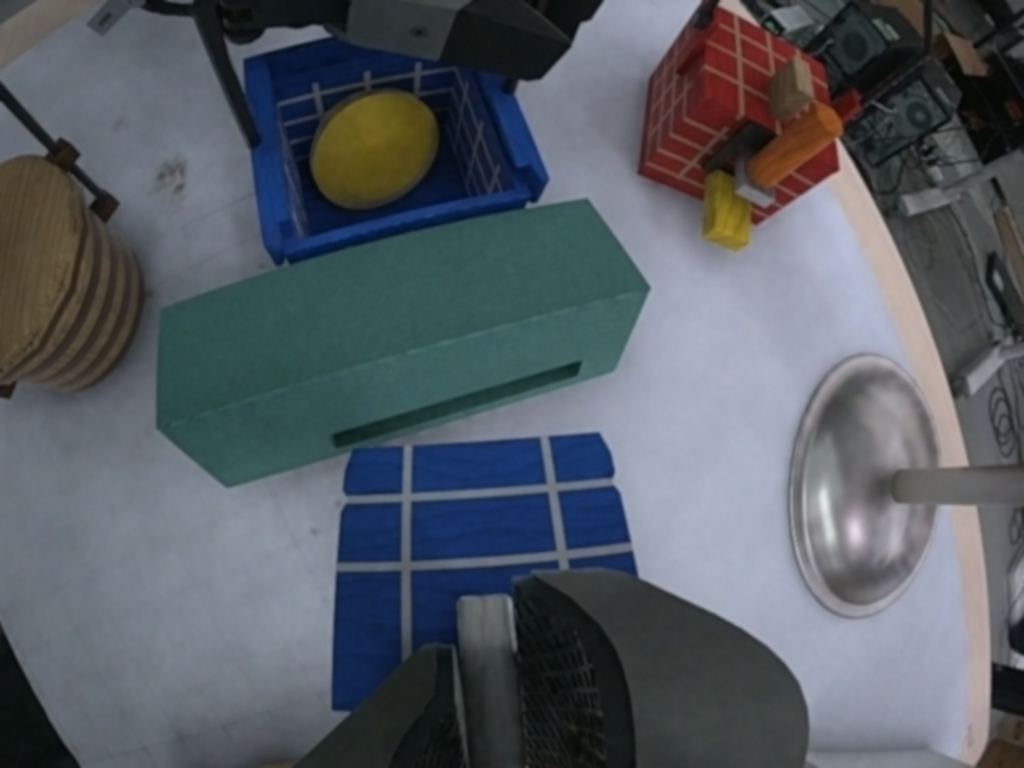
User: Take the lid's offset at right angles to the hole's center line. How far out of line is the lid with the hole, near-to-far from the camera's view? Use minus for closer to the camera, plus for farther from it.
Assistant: -1.9 mm

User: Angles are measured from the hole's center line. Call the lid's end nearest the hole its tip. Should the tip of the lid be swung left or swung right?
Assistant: It should be swung left.

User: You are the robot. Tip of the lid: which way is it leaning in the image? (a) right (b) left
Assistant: a

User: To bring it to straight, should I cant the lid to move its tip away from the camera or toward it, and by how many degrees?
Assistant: Tip toward the camera, 13°

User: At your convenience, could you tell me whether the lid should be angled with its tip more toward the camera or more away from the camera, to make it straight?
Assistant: Toward

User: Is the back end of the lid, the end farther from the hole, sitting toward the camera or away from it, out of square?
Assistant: Toward the camera
